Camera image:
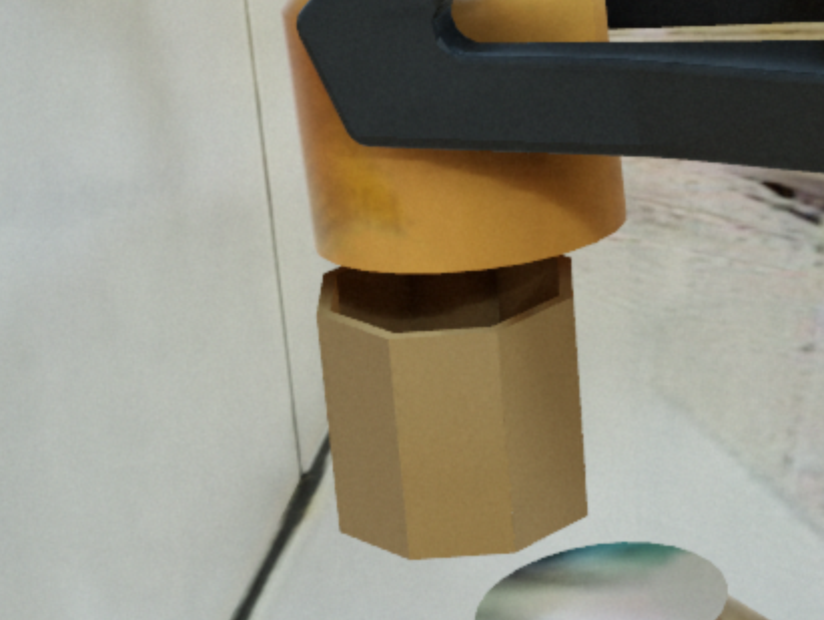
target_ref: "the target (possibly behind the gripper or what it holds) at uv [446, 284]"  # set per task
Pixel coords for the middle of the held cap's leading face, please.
[470, 228]
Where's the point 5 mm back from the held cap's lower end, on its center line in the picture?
[466, 183]
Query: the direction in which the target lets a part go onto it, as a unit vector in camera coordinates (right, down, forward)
[0.05, 0.92, 0.38]
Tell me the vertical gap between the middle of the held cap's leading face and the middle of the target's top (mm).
3.4 mm
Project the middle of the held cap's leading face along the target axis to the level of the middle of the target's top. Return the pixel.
[473, 258]
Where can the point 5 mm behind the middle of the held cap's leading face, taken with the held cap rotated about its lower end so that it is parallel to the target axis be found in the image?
[467, 184]
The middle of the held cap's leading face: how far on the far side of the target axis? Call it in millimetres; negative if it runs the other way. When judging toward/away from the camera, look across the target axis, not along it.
6.9
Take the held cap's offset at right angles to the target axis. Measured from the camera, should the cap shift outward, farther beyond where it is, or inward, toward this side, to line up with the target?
Inward
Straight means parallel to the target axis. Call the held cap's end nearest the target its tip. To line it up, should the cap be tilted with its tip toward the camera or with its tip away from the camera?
Tilt it 6.3° with its tip away from the camera.
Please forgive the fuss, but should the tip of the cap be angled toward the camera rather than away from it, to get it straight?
No
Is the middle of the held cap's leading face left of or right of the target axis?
right
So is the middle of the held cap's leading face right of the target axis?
yes
